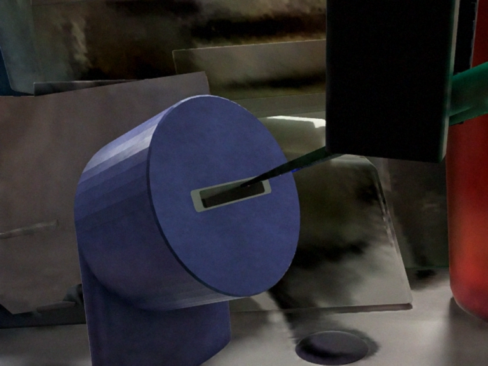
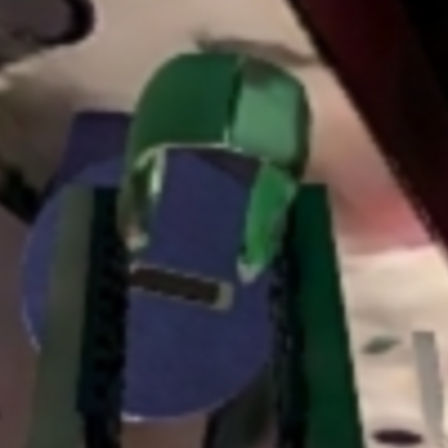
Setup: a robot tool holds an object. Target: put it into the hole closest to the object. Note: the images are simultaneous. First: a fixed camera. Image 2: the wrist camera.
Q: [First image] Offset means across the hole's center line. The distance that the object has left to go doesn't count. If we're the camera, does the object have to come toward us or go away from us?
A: away from us
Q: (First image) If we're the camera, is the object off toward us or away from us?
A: toward us
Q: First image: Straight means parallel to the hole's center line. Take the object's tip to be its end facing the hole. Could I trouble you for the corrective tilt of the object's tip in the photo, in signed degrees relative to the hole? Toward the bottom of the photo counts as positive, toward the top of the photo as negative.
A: -2°
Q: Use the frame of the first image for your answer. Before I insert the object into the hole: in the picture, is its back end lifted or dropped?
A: Lifted
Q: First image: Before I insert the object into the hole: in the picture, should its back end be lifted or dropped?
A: Dropped
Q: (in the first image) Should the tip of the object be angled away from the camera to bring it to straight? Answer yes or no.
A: yes
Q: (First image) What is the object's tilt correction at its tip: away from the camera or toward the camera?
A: The tip needs 6° away from the camera.
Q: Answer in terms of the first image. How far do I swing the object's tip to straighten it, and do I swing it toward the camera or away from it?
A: 6°, away from the camera
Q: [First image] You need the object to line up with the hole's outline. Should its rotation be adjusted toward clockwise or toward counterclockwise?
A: It should be adjusted toward clockwise.
